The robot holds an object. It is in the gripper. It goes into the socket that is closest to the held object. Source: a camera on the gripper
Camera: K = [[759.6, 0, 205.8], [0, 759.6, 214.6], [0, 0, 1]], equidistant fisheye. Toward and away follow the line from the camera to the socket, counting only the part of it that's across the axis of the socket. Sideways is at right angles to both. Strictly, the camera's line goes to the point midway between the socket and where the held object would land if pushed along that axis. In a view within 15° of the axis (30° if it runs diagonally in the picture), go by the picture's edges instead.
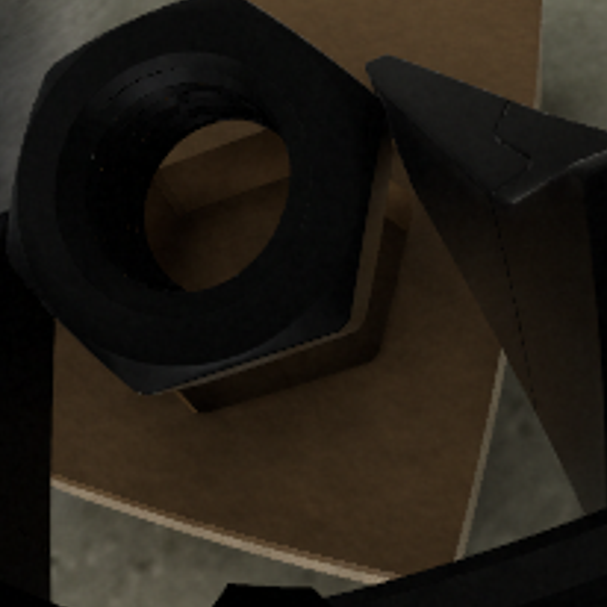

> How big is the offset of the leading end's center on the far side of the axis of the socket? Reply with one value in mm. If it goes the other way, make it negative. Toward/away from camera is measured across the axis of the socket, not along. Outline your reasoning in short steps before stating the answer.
Leading end at (230, 211), socket at (252, 254)
Gap along the axis ≈ 13.5 mm
Pushed straight in, it lands at (251, 249)
Its miss has a component of 4.6 px farther from the camera
Scale that way ≈ 4.38 px/mm
Offset = 4.6 / 4.38 = 1.1 mm
=> 1.1

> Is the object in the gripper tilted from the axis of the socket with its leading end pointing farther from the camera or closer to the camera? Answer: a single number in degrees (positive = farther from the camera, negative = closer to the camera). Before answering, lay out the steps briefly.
Leading end at (230, 211)
20 mm back along its center line: (196, 192)
If it were straight, that would be at (192, 144)
The difference has a component of 36.3 px closer to the camera
At about 4.9 px/mm, that's 36.3 / 4.9 = 7.4 mm
Its upper end leans asin(7.4 / 20) = 22° that way, so its leading end points farther from the camera
=> 22
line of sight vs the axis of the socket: 34 degrees
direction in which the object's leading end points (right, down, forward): [0.29, 0.15, 0.95]
